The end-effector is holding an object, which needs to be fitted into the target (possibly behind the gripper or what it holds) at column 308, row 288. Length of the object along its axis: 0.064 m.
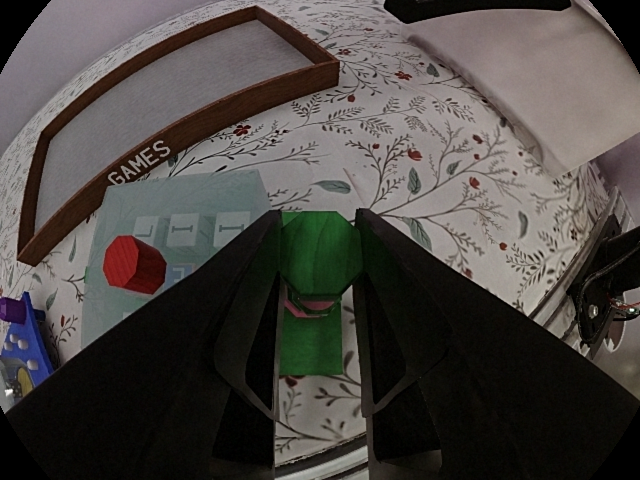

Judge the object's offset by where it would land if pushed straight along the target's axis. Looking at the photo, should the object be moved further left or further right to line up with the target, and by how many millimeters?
Further left, 5 mm
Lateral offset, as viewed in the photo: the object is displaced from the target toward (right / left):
Right
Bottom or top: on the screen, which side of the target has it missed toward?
bottom
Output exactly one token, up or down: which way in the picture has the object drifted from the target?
down
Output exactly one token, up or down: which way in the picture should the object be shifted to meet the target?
up
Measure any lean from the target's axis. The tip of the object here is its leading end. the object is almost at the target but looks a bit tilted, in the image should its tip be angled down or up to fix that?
its tip should be angled up.
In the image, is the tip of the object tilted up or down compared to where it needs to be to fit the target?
down
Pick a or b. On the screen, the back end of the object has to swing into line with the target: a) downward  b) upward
a
